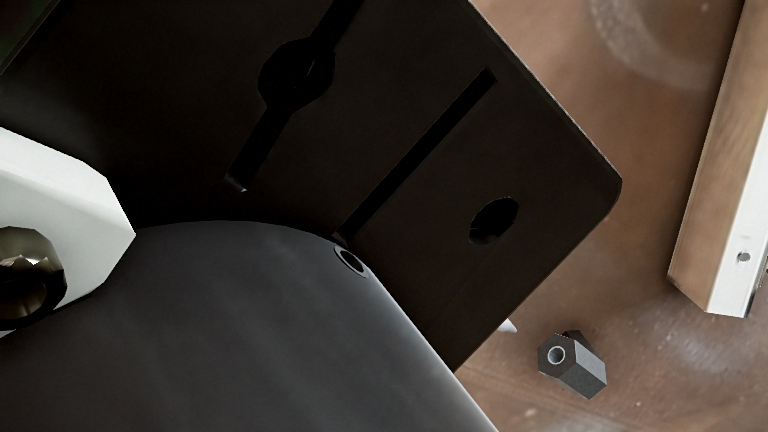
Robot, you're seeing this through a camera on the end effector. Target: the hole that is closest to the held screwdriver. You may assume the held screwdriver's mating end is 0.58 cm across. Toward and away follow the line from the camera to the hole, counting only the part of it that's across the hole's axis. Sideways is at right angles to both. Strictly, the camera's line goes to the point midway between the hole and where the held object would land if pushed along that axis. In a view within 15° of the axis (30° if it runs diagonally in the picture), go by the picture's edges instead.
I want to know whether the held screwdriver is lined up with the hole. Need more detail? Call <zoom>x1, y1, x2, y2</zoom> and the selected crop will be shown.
<zoom>480, 290, 580, 390</zoom>
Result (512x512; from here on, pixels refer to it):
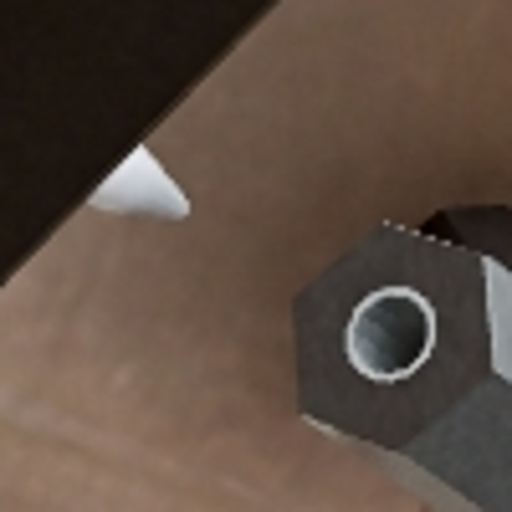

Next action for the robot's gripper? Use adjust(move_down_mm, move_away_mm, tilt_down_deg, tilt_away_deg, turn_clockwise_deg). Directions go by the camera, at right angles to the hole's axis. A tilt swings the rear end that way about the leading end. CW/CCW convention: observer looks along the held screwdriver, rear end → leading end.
adjust(-2.0, 2.0, -3, 10, 0)

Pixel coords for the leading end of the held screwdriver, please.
(176, 207)

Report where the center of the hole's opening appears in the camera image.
(390, 333)

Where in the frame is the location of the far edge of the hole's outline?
(361, 312)

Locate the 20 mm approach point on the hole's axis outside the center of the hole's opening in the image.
(278, 250)

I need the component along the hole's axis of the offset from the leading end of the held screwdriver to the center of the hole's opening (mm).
37.2 mm

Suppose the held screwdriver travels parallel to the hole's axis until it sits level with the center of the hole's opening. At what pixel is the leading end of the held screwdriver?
(394, 366)

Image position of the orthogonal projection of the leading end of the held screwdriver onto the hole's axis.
(173, 173)
